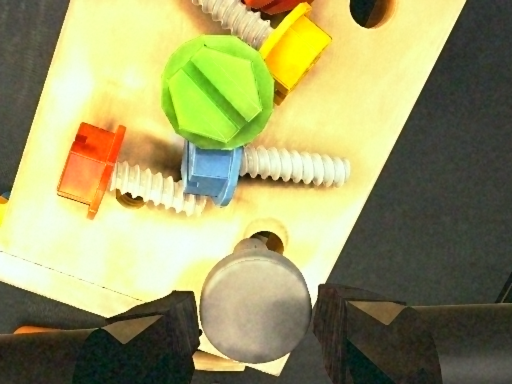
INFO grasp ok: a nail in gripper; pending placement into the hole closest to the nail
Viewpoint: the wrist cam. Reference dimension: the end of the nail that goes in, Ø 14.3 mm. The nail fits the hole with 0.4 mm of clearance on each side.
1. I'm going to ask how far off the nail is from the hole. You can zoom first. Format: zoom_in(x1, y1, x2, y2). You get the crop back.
zoom_in(170, 180, 330, 340)
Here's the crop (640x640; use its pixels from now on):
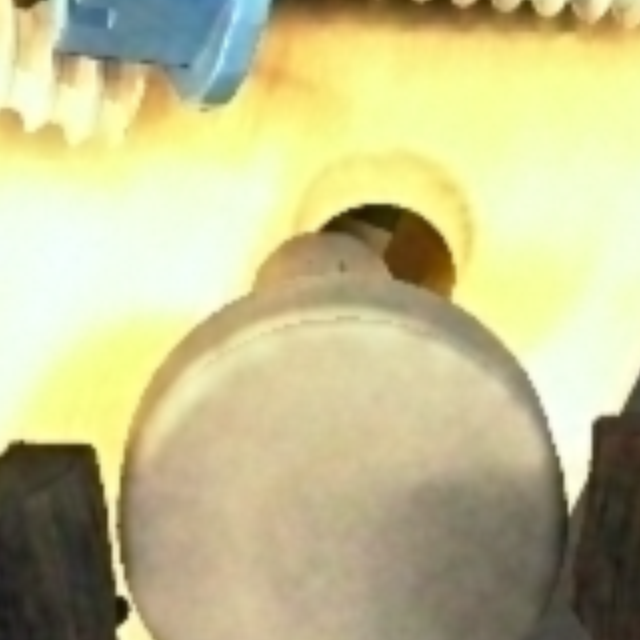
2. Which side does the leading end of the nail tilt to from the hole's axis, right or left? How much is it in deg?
1 degree left
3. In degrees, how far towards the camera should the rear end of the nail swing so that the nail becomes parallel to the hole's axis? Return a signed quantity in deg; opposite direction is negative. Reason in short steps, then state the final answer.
If it were straight, the nail would be seen about 23° from end-on
It's seen about 18° from end-on
Its rear end leans 23 - 18 = 5° towards the camera, so its leading end points away from the camera
So: -5
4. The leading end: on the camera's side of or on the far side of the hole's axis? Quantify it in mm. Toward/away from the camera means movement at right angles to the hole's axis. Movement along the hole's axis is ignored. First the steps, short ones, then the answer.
Leading end at (322, 299), hole at (377, 277)
Gap along the axis ≈ 3.3 mm
Pushed straight in, it lands at (321, 286)
Its miss has a component of 3.4 px away from the camera
Scale that way ≈ 9.47 px/mm
Offset = 3.4 / 9.47 = 0.4 mm
So: 0.4 mm to the far side
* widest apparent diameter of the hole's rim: 157 px
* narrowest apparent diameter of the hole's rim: 144 px
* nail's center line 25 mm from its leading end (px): (330, 388)
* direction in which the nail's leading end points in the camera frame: [-0.04, -0.19, 0.98]
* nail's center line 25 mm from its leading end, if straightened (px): (330, 416)
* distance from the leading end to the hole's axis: 5.5 mm
